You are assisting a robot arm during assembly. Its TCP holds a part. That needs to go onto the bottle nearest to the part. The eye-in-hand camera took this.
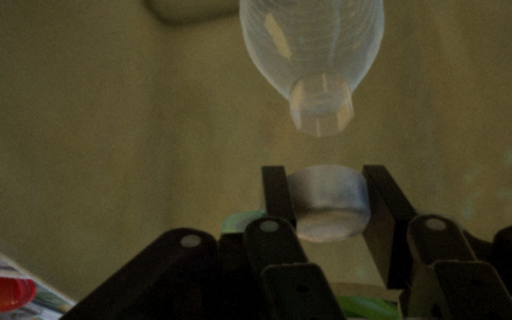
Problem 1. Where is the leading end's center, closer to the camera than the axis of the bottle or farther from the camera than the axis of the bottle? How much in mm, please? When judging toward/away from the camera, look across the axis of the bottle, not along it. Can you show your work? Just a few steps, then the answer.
Leading end at (322, 185), bottle at (322, 115)
Gap along the axis ≈ 35.3 mm
Pushed straight on, it lands at (315, 111)
Its miss has a component of 4.7 px closer to the camera
Scale that way ≈ 2.04 px/mm
Offset = 4.7 / 2.04 = 2.3 mm
Answer: closer, 2.3 mm

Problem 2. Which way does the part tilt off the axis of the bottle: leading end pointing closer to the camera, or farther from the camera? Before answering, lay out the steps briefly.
Leading end at (322, 185)
10 mm back along its center line: (325, 214)
If it were straight, that would be at (324, 210)
The difference has a component of 4.3 px farther from the camera
At about 1.99 px/mm, that's 4.3 / 1.99 = 2.2 mm
Its back end leans asin(2.2 / 10) = 13° that way, so its leading end points closer to the camera
Answer: closer

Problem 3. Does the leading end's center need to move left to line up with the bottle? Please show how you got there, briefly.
Leading end at (322, 185), bottle at (322, 115)
Gap along the axis ≈ 35.3 mm
Pushed straight on, it lands at (315, 111)
Its miss has a component of 6.2 px left
Scale that way ≈ 2.77 px/mm
Offset = 6.2 / 2.77 = 2.2 mm
Answer: no

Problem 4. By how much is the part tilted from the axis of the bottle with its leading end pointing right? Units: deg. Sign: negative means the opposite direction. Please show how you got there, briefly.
Leading end at (322, 185)
10 mm back along its center line: (325, 214)
If it were straight, that would be at (324, 210)
The difference has a component of 0.1 px right
At about 3.29 px/mm, that's 0.1 / 3.29 = 0.0 mm
Its back end leans asin(0.0 / 10) = 0° that way
Answer: 0
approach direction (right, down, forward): [0.01, -0.73, 0.68]
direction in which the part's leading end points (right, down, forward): [-0.02, -0.86, 0.51]
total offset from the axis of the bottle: 3.2 mm
